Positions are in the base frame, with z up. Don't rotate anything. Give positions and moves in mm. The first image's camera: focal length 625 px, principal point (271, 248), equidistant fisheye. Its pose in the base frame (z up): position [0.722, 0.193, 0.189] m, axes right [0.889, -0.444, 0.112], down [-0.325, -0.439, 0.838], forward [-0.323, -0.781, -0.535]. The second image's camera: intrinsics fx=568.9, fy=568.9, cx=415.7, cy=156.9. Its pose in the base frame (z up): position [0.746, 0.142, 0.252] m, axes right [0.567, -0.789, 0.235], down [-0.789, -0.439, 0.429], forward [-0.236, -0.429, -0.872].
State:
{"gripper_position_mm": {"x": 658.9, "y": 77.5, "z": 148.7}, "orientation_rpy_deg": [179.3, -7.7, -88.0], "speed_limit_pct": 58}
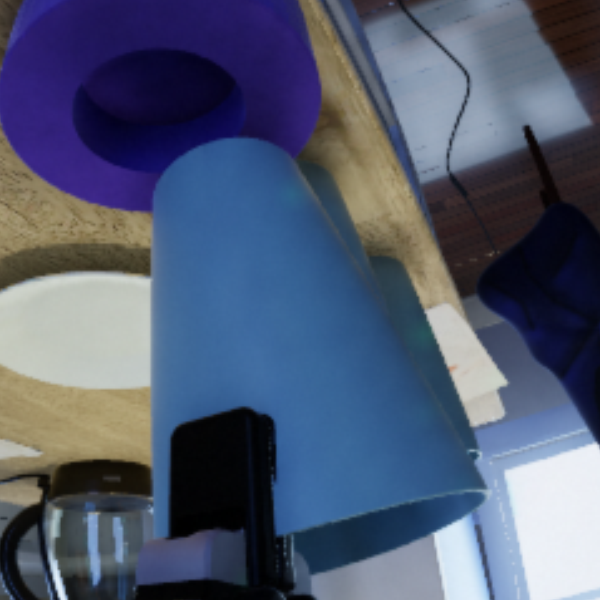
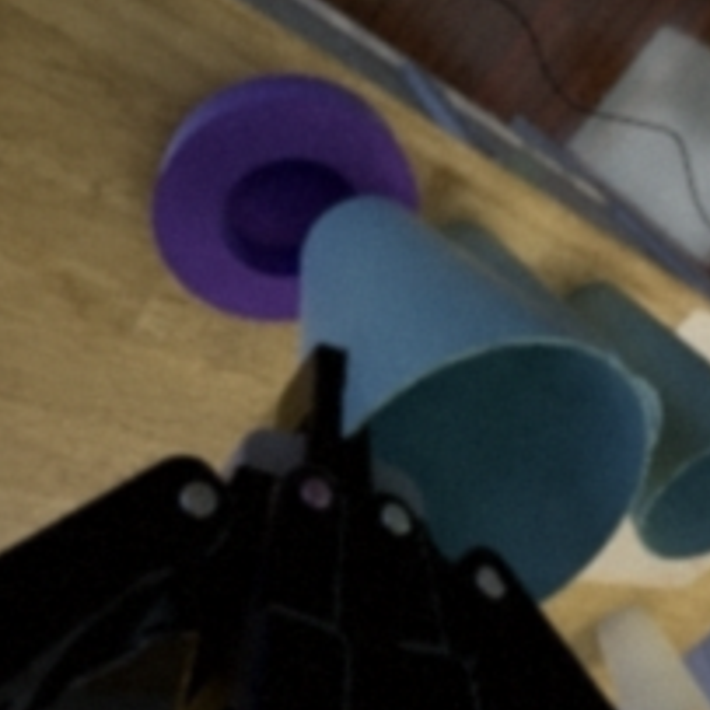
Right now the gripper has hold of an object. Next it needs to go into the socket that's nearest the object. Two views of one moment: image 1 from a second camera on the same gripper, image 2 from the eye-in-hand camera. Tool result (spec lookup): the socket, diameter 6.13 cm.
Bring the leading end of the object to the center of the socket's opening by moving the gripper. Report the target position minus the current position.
{"x": -10.1, "y": 27.5, "z": -19.8}
